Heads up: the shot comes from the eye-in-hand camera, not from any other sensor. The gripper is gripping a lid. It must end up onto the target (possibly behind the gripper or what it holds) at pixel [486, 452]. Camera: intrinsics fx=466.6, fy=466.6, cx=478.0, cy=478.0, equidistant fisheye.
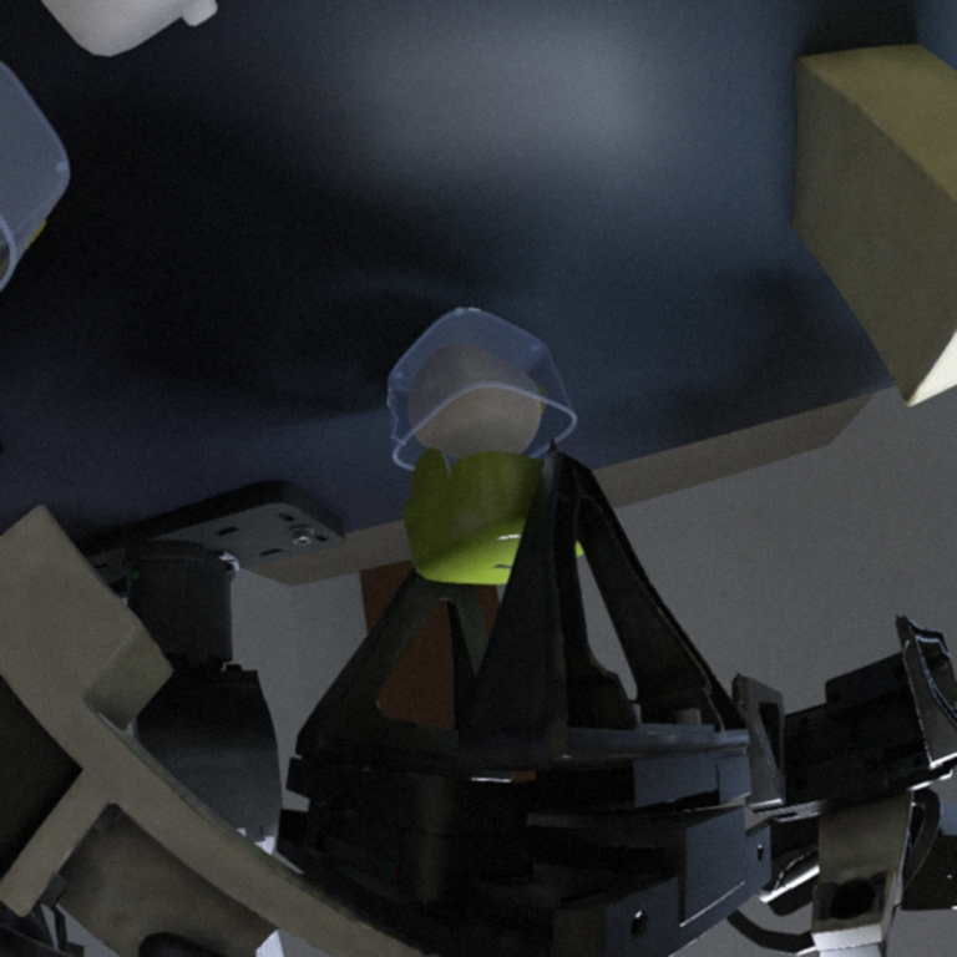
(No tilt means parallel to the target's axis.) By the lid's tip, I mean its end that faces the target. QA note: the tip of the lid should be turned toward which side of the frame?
Left
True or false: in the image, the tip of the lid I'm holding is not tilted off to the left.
True
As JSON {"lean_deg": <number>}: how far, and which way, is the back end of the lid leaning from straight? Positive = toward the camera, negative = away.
{"lean_deg": 1.6}
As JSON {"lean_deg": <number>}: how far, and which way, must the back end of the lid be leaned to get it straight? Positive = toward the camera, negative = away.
{"lean_deg": -1.6}
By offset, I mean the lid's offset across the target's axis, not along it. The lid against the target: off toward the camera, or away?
away
